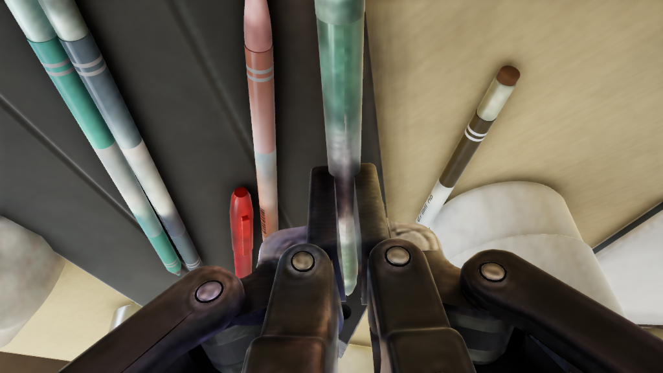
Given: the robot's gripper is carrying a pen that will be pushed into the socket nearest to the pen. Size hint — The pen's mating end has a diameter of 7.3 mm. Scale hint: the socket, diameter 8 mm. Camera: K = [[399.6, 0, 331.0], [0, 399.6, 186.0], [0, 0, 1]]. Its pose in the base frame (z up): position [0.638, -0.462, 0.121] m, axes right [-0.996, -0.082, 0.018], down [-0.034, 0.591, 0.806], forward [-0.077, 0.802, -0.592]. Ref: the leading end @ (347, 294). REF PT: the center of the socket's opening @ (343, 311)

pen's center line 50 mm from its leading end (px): (346, 247)
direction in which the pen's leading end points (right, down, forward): [0.04, 0.59, 0.81]
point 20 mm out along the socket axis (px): (348, 297)
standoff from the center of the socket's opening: 17.4 mm
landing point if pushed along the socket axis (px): (343, 306)
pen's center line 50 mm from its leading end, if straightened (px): (362, 246)
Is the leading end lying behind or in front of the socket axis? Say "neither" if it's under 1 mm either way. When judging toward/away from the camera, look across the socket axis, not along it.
behind
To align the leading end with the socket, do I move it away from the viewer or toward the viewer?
toward
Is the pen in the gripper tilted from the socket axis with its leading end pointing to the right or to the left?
right
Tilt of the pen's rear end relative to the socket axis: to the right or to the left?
left
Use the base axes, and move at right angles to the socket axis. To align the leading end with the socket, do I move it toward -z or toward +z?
+z
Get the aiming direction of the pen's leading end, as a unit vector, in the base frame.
[-0.13, 0.99, -0.01]
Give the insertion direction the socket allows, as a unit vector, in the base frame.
[0.00, 1.00, 0.00]
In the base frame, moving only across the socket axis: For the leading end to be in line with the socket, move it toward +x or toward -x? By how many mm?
+x, 0.2 mm
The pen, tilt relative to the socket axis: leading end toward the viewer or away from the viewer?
away
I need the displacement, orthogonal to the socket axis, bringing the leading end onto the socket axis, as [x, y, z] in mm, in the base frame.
[0.2, 0.0, 2.7]
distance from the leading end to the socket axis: 2.7 mm
